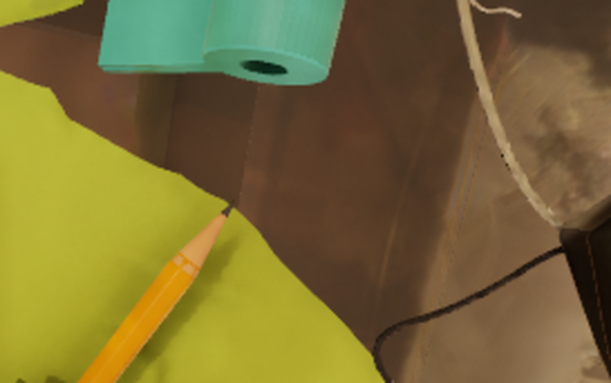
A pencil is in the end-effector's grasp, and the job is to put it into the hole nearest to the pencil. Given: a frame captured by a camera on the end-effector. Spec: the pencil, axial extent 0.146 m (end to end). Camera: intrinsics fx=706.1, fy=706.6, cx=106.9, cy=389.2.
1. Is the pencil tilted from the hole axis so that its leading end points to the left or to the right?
right

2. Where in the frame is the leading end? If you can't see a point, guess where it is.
(235, 200)

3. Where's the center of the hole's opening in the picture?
(263, 68)

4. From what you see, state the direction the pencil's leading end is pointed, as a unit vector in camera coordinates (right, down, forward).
[0.59, -0.76, -0.28]

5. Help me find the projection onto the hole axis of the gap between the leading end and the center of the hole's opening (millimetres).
27.1

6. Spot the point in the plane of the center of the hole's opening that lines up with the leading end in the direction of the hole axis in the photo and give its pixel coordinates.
(263, 67)

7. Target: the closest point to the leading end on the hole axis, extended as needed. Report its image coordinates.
(234, 200)
